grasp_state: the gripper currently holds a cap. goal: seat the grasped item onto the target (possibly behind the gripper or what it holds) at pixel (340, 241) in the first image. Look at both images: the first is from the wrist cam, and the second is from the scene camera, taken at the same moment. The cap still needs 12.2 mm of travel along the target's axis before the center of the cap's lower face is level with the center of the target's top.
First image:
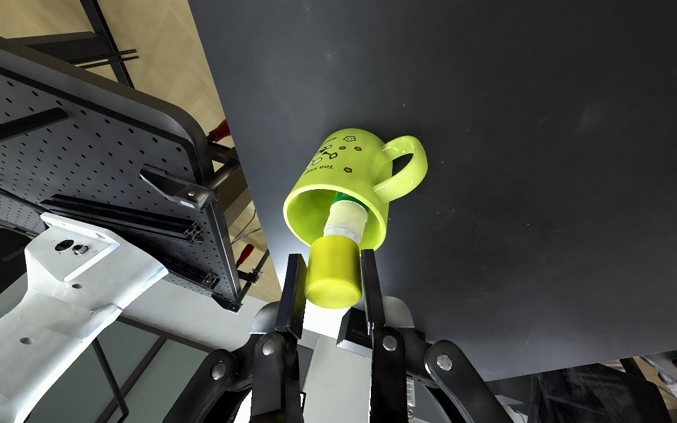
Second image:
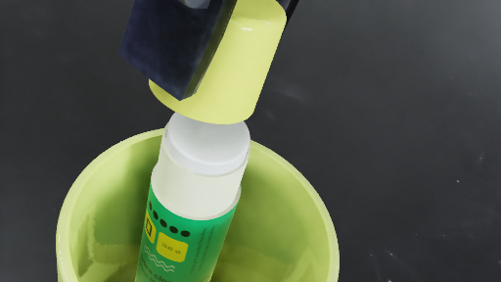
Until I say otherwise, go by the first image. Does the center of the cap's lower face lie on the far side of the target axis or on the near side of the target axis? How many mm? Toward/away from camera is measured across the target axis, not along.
near side, 5 mm
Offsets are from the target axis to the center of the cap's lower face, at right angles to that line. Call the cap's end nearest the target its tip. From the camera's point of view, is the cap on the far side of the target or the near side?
The near side
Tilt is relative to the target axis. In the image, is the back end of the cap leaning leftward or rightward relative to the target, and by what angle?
Rightward, 12.8°
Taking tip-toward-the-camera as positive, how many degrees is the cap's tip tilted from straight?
-7.2 degrees
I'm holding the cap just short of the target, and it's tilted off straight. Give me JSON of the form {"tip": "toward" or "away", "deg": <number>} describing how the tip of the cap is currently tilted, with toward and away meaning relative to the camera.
{"tip": "away", "deg": 7.2}
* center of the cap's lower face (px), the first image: [334, 251]
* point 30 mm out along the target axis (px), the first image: [328, 281]
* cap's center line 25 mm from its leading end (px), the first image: [333, 289]
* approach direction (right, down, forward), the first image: [0.25, -0.69, 0.68]
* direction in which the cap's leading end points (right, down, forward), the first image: [0.01, -0.65, 0.76]
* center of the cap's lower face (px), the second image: [202, 92]
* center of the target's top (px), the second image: [209, 130]
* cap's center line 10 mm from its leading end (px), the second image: [212, 62]
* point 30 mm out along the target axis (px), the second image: [229, 52]
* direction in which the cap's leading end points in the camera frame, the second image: [-0.31, 0.79, 0.52]
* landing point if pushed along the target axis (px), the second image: [195, 122]
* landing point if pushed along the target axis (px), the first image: [339, 236]
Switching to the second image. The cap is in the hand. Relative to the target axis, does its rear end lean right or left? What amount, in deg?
right, 3.9 deg
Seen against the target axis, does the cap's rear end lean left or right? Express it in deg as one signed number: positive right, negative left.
3.9
